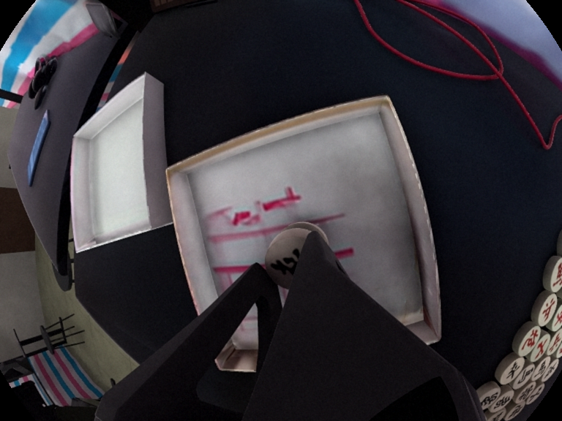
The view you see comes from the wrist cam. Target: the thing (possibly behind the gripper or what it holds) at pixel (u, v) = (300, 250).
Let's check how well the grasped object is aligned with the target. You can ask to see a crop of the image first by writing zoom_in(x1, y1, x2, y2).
zoom_in(240, 190, 340, 290)
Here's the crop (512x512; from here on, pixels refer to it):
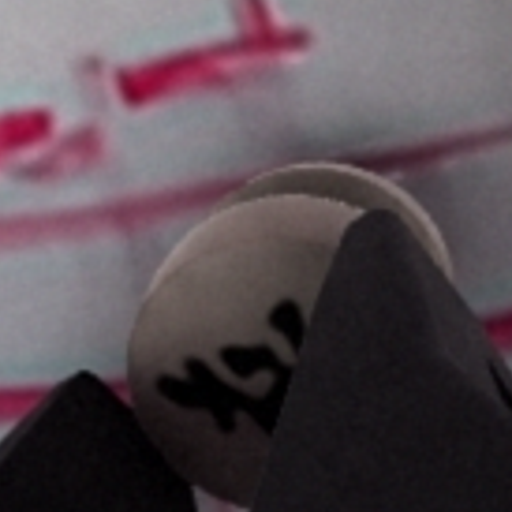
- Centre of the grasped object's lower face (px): [296, 330]
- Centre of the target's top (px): [309, 308]
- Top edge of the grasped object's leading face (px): [292, 191]
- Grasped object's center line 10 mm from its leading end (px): [283, 387]
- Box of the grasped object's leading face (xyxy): [151, 191, 446, 454]
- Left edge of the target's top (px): [172, 303]
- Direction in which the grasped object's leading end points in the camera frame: [0.18, -0.27, 0.95]
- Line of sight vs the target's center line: 13°
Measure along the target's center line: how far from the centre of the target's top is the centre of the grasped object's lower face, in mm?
Unclear when looking along the axis: roughly 0 to 11 mm. A side view would settle it.
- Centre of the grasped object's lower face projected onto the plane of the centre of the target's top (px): [306, 320]
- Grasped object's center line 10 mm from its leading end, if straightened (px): [275, 353]
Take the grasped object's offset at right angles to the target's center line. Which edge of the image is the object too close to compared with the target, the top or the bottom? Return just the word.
bottom
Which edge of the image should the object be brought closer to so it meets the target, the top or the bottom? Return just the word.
top
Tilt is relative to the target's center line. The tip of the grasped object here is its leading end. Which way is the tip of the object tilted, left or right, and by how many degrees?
Left, 3 degrees
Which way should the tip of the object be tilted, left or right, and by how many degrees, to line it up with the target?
Right, 3 degrees
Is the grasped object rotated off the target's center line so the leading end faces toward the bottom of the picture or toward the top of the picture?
Up
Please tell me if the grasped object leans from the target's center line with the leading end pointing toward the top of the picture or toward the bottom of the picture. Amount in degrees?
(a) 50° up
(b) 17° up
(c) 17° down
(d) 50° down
b
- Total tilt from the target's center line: 17°
